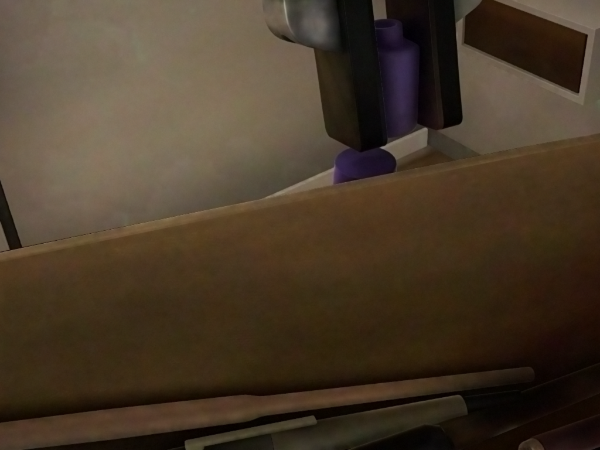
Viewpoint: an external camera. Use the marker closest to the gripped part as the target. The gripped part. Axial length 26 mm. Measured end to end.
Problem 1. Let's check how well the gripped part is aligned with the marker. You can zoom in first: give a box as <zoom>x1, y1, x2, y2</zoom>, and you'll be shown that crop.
<zoom>270, 0, 490, 220</zoom>
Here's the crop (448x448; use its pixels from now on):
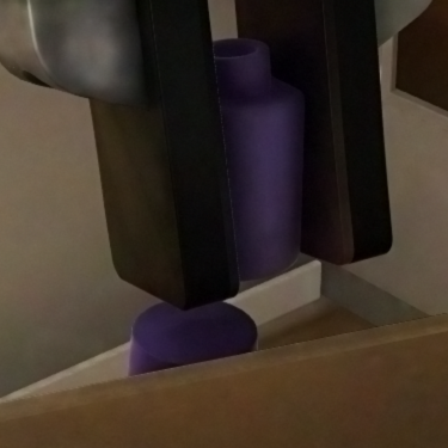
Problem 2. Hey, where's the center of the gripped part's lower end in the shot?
(235, 257)
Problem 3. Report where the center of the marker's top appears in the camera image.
(194, 329)
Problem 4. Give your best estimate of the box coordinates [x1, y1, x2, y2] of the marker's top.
[132, 295, 258, 365]
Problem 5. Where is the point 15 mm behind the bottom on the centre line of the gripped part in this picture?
(231, 140)
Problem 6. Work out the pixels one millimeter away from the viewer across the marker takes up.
4.4
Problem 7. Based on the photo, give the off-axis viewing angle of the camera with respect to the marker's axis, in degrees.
57
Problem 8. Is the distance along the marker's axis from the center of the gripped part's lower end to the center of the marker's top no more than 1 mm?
no
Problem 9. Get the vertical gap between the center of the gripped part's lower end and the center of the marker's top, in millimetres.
7.4
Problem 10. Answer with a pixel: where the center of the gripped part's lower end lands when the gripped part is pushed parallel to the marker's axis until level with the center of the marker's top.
(233, 308)
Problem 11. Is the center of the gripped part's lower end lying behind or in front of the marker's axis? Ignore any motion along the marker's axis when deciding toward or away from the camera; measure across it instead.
behind
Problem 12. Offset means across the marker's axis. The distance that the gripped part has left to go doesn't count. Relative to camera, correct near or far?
Near
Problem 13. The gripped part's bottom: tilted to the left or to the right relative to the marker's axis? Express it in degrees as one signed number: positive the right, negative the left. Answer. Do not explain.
5
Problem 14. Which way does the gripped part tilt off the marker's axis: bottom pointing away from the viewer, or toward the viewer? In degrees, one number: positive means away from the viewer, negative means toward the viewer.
-7
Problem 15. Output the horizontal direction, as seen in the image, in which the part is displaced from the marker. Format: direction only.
right
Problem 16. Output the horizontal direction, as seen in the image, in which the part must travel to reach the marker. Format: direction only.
left
